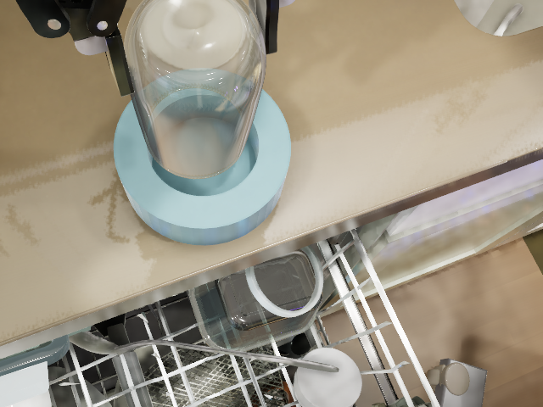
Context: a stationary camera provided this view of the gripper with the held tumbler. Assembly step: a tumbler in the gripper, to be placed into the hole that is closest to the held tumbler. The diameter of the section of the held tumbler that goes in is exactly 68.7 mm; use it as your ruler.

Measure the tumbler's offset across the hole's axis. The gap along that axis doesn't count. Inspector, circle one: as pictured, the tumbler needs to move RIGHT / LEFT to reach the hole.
Right
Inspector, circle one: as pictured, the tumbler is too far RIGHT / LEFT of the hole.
Left
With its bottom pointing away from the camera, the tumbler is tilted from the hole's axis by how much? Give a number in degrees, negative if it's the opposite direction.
2
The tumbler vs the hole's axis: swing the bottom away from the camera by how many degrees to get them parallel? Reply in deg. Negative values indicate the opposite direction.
-2
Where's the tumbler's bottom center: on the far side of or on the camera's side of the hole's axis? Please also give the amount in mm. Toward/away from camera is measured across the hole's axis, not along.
Far side, 7.1 mm
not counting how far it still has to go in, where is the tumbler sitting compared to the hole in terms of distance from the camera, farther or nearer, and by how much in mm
farther, 7.1 mm
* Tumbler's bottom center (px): (196, 131)
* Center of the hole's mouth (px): (203, 143)
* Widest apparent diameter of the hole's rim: 112 px
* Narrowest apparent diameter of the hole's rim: 101 px
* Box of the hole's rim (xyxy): [146, 94, 258, 195]
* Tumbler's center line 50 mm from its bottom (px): (196, 95)
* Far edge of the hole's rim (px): (199, 94)
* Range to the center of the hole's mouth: 39.1 cm
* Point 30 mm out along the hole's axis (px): (202, 122)
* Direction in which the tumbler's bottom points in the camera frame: [-0.12, 0.30, 0.95]
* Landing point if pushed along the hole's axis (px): (196, 134)
